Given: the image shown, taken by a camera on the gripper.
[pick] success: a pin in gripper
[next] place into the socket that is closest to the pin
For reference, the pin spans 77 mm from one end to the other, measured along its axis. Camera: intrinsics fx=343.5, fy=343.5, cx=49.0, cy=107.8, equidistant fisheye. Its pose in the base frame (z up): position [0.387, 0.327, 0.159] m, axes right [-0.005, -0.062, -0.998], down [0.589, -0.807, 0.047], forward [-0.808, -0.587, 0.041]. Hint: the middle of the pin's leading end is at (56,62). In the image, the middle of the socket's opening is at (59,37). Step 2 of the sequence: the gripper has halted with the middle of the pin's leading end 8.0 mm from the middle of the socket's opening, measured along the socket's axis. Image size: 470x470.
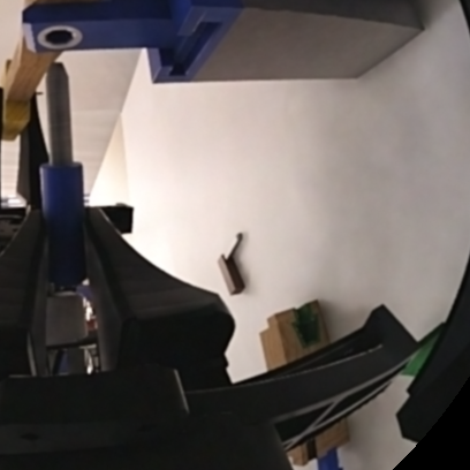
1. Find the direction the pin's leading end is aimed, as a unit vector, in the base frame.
[-0.58, 0.81, 0.01]
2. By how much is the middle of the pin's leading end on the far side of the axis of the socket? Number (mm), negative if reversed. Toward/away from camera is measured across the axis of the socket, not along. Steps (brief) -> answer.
Leading end at (56,62), socket at (59,37)
Gap along the axis ≈ 8.0 mm
Pushed straight in, it lands at (54,41)
Its miss has a component of 3.8 px further from the camera
Scale that way ≈ 1.48 px/mm
Offset = 3.8 / 1.48 = 2.6 mm
Final answer: 2.6
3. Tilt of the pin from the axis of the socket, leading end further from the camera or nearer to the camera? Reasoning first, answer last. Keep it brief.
If it were straight, the pin would be seen about 63° from end-on
It's seen about 83° from end-on
Its tail end leans 83 - 63 = 20° further from the camera, so its leading end points nearer to the camera
Final answer: nearer
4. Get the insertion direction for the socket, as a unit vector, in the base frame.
[-0.82, 0.57, 0.01]
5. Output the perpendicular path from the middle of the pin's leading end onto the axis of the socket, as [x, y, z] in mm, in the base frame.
[1.4, 2.1, -1.7]
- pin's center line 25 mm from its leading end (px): (60,137)
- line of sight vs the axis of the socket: 59°
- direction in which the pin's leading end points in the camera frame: [-0.05, -1.00, 0.00]
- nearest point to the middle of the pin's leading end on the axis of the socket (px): (61,58)
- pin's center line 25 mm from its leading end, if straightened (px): (60,135)
